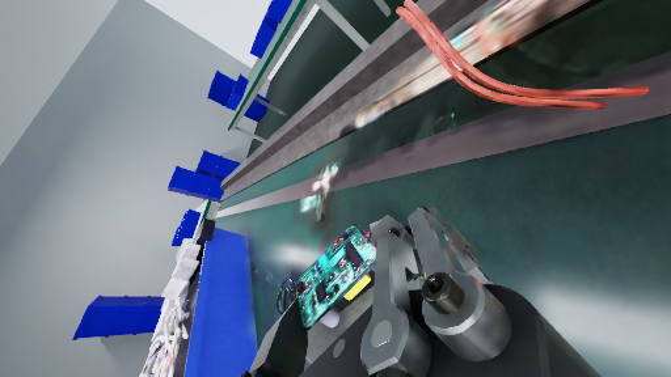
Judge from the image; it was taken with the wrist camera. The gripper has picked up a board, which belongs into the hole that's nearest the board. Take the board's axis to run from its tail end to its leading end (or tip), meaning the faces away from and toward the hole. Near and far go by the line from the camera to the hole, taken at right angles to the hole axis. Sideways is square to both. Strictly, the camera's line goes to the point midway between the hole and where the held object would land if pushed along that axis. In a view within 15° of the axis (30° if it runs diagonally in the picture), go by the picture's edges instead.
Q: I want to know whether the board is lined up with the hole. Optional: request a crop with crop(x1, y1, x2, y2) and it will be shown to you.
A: crop(290, 207, 460, 377)
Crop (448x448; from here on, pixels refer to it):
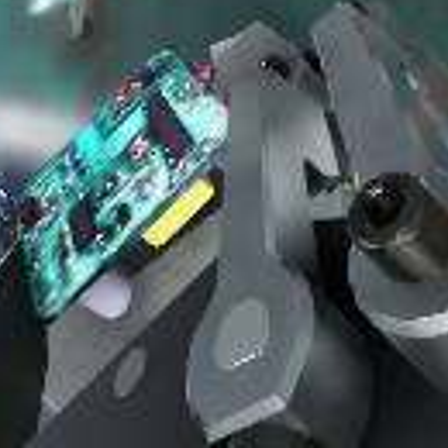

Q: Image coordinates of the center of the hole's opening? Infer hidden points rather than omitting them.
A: [158, 202]

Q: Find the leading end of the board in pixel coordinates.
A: [168, 205]

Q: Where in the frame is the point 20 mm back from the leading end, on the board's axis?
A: [118, 168]

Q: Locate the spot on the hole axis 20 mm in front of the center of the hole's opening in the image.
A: [118, 159]

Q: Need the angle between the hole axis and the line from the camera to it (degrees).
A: 48 deg

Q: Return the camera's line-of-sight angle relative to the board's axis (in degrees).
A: 47 deg

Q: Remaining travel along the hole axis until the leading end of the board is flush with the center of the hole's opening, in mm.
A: 7.2 mm

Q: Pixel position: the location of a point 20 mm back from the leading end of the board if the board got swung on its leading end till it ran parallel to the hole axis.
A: [126, 158]

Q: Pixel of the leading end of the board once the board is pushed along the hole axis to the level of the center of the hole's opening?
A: [183, 221]

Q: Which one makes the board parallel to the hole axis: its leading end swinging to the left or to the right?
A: Left

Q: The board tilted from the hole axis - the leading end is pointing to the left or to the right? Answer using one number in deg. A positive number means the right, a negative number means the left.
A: 8

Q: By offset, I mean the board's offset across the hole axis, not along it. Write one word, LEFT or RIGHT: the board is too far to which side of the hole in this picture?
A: RIGHT

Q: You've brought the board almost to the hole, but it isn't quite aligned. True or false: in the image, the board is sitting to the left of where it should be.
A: False

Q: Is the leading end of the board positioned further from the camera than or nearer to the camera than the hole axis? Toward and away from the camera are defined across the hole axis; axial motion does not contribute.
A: Nearer

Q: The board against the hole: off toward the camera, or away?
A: toward the camera
